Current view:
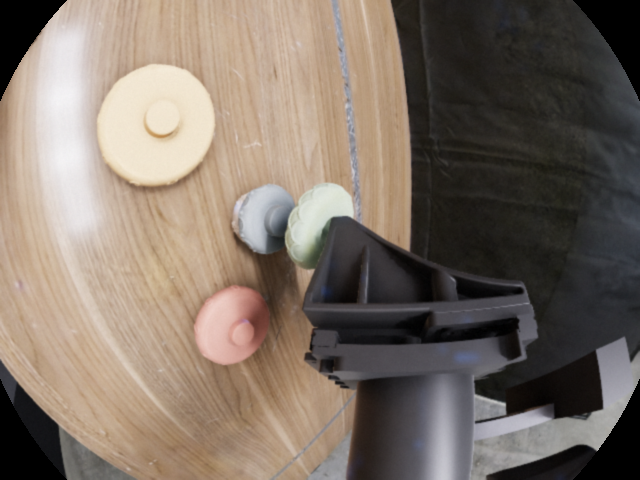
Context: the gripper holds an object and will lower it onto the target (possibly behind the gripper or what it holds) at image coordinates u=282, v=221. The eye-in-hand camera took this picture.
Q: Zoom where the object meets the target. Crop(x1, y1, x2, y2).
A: crop(240, 160, 390, 310)
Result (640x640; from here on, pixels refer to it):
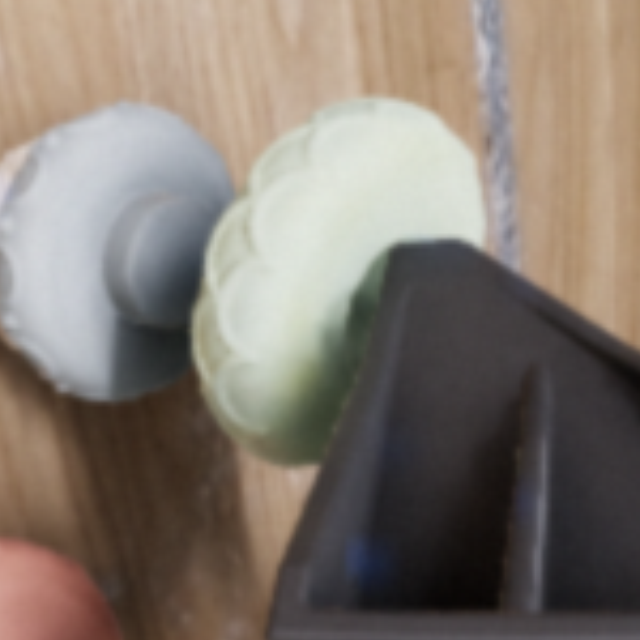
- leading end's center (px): (316, 272)
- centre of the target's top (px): (182, 263)
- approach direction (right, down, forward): [-0.77, -0.17, 0.62]
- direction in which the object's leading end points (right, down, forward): [-0.76, -0.37, 0.54]
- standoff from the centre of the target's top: 29.6 mm
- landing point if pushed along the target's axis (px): (204, 253)
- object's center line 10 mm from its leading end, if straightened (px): (360, 279)
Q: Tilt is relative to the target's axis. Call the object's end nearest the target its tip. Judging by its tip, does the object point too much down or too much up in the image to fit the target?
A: up
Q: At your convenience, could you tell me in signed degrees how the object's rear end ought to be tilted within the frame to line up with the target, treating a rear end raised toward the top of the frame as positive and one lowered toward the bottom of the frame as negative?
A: +11.5°
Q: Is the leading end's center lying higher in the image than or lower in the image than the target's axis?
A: higher
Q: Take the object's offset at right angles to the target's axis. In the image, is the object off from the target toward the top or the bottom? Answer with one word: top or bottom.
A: top
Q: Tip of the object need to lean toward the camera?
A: No
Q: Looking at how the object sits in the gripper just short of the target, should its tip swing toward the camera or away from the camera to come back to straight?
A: Its tip should swing 3.9° away from the camera.
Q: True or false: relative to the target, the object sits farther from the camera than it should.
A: True
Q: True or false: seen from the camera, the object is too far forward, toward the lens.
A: False
